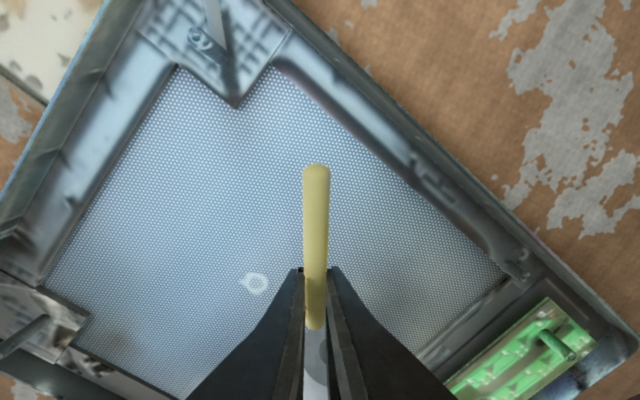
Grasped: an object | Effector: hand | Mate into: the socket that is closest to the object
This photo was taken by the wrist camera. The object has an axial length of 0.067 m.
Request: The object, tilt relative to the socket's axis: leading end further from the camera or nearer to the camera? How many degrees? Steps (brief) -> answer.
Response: If it were straight, the object would be seen about 35° from end-on
It's seen about 35° from end-on
Its tail end leans 35 - 35 = 0°
Answer: 0 degrees
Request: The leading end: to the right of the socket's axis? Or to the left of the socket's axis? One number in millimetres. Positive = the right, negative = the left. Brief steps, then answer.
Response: Leading end at [314, 324], socket at [333, 350]
Gap along the axis ≈ 19.5 mm
Pushed straight in, it lands at [314, 352]
Its miss has a component of 19.1 px to the left
Scale that way ≈ 2.28 px/mm
Offset = 19.1 / 2.28 = 8.4 mm
Answer: -8.4
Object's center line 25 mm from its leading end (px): [315, 278]
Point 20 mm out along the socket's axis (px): [335, 321]
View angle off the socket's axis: 30 degrees
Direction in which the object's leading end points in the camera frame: [-0.02, 0.88, 0.48]
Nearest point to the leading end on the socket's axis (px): [335, 322]
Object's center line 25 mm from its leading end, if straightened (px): [315, 279]
